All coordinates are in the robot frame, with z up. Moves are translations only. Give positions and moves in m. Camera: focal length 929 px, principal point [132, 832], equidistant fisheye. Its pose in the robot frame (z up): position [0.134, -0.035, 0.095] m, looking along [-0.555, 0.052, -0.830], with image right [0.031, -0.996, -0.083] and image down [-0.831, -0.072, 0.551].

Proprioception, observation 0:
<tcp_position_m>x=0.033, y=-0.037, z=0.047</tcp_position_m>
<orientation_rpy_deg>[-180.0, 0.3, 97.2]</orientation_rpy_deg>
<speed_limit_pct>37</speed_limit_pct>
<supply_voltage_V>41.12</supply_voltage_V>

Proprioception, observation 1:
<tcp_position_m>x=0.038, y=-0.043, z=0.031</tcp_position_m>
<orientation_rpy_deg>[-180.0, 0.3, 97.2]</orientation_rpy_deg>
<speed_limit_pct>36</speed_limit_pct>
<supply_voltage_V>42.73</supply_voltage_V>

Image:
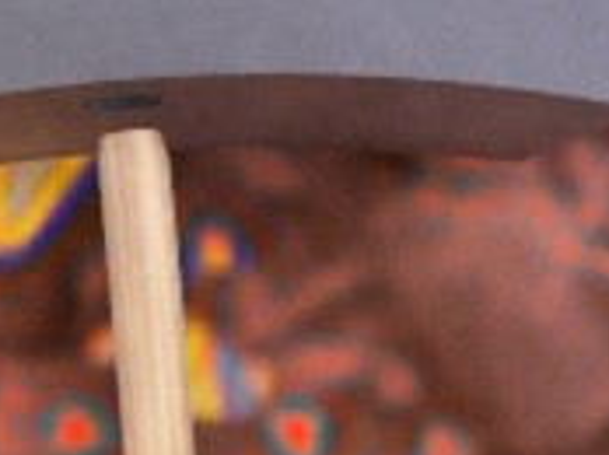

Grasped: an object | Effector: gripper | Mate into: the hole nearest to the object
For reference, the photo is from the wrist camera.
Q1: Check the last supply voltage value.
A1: 42.73 V
